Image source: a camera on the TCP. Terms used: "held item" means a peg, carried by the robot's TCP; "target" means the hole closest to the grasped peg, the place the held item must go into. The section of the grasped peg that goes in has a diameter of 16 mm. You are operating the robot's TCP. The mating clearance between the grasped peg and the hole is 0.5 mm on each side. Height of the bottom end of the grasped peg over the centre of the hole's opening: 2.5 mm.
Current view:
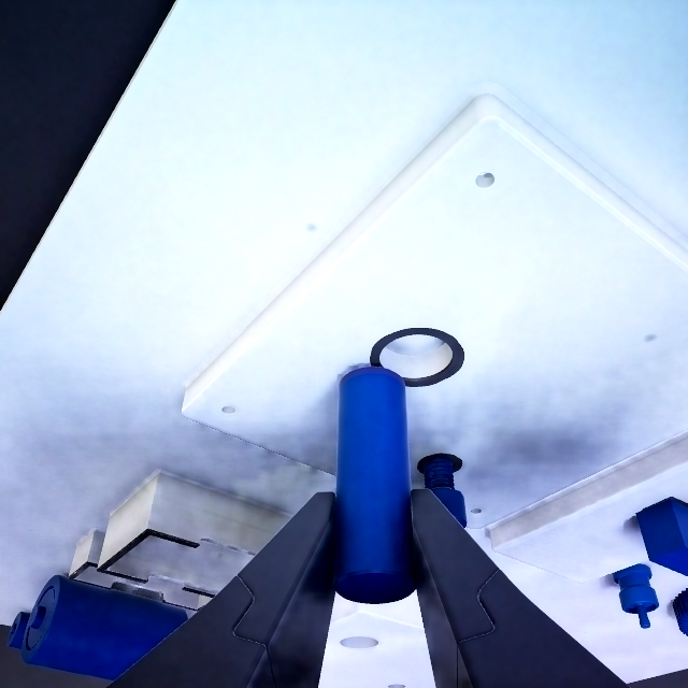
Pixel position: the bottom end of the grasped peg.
[371, 386]
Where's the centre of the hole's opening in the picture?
[416, 358]
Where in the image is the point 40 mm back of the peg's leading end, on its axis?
[375, 543]
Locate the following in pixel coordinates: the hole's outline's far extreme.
[416, 381]
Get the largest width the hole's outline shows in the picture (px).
74 px
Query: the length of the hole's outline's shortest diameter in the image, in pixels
46 px
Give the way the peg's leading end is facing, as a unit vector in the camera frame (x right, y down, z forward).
[0.01, -0.75, 0.66]
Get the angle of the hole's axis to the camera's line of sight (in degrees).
51°
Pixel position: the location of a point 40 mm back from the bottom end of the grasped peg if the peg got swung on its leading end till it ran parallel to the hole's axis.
[375, 545]
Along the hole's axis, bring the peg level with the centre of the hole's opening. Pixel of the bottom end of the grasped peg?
[371, 378]
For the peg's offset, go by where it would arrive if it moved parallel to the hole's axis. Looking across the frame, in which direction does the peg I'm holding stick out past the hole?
To the left.
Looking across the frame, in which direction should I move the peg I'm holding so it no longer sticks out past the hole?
To the right.
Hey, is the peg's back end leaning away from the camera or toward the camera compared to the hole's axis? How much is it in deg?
Toward, 1°
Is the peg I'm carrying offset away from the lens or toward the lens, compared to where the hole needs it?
It's offset away from the lens.
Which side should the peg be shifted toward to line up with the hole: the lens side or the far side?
the lens side
